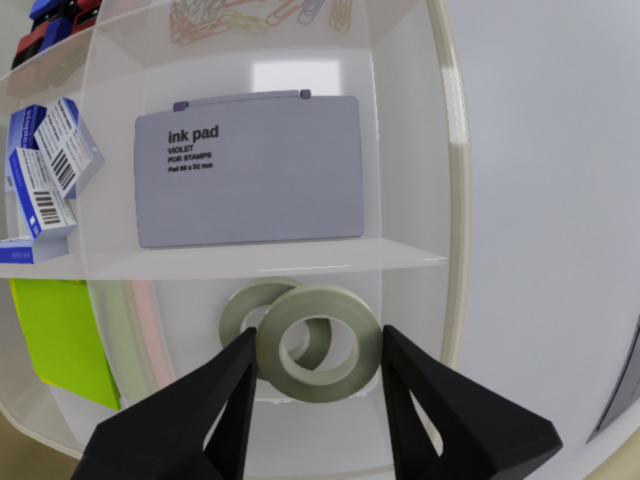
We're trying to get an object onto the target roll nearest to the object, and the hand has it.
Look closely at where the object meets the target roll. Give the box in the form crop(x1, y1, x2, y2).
crop(190, 150, 500, 460)
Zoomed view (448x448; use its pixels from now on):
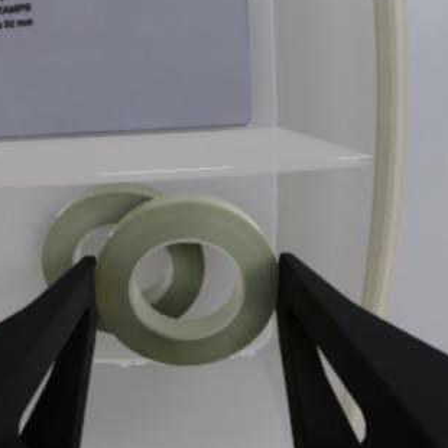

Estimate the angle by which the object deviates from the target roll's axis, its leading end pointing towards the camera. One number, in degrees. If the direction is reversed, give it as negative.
-4

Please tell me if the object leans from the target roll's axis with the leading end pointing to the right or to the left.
Right

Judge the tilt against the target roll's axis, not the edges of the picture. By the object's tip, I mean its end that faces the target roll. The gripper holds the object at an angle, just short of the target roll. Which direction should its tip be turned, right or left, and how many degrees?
Left, 4 degrees

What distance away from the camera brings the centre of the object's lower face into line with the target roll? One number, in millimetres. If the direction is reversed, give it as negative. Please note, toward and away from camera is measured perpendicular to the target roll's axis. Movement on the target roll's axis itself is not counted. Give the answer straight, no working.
+1.2

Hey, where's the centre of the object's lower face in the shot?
(186,277)

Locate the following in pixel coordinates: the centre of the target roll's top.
(122,270)

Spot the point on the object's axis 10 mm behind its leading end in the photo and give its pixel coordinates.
(186,291)

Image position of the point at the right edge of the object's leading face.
(272,275)

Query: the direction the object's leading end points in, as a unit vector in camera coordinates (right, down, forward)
[-0.01, -0.07, 1.00]

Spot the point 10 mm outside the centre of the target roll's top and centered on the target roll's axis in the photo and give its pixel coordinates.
(119,285)

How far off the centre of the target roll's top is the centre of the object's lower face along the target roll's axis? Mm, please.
6.8 mm

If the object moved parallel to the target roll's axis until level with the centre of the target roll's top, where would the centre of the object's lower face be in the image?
(184,266)

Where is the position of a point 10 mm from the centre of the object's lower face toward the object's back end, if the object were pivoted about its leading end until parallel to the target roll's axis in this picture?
(189,294)

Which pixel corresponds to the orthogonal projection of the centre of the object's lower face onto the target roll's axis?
(120,280)
